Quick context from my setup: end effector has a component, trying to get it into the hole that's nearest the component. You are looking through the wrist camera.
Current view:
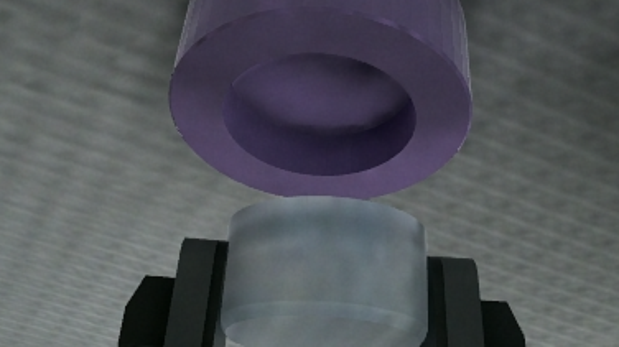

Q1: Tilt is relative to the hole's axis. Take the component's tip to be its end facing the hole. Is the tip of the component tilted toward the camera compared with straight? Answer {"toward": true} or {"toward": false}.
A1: {"toward": true}

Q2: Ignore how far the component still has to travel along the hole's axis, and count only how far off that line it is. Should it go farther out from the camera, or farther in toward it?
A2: Farther out from the camera, 2.1 mm.

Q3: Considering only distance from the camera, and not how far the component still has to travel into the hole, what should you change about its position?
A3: Move it farther from the camera

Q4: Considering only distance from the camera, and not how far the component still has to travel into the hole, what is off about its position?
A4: It is too close to the camera

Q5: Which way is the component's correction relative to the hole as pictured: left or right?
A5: Left

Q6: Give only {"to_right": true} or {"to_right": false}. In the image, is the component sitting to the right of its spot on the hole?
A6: {"to_right": true}

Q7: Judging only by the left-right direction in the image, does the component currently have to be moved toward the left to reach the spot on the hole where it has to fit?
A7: Yes
